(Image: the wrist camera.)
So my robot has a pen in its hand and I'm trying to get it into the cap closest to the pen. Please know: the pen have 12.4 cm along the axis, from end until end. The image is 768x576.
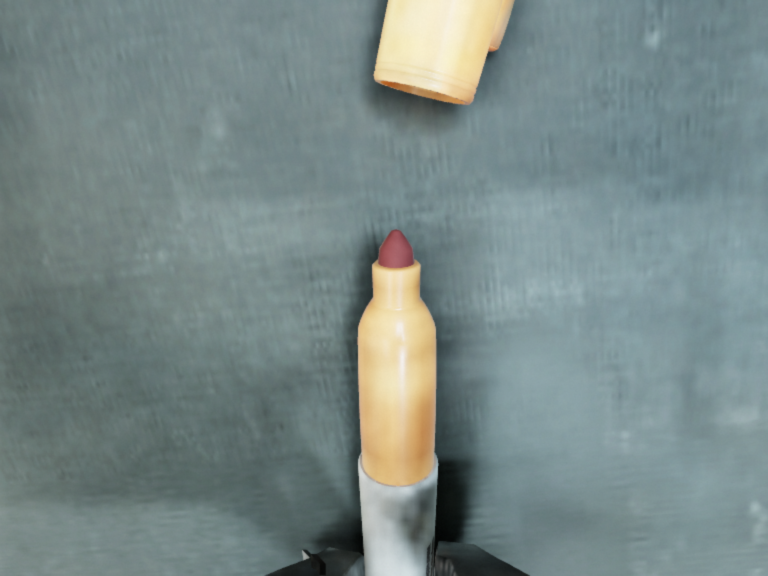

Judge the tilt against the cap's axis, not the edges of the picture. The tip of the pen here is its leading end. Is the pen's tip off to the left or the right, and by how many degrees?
The left, 14°

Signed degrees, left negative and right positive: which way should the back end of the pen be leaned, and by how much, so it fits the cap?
-14°

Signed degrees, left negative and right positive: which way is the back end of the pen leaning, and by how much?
+14°

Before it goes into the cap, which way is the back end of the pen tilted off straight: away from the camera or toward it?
The back end is tilted 4° away from the camera.

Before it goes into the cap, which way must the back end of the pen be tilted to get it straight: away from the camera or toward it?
The back end must be tilted 4° toward the camera.

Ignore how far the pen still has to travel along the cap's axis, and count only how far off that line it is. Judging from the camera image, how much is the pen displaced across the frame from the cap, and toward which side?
0.9 mm toward the right

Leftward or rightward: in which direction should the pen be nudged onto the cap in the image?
Leftward

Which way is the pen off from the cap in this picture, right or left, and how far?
Right, 0.9 mm

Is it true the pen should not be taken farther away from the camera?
No

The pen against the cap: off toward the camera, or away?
toward the camera
